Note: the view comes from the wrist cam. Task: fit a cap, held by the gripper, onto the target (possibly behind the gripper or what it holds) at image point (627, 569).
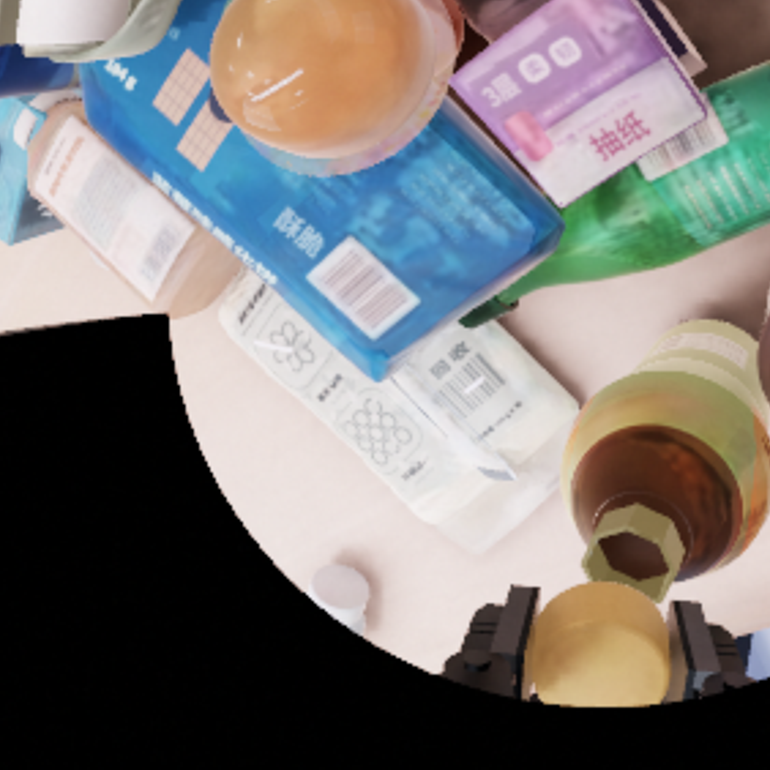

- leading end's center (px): (601, 635)
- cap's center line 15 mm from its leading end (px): (600, 676)
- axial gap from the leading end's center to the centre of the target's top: 28 mm
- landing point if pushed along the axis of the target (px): (627, 574)
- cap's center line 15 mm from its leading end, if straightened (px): (584, 674)
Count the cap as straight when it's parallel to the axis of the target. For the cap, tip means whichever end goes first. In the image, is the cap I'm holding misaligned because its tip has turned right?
No
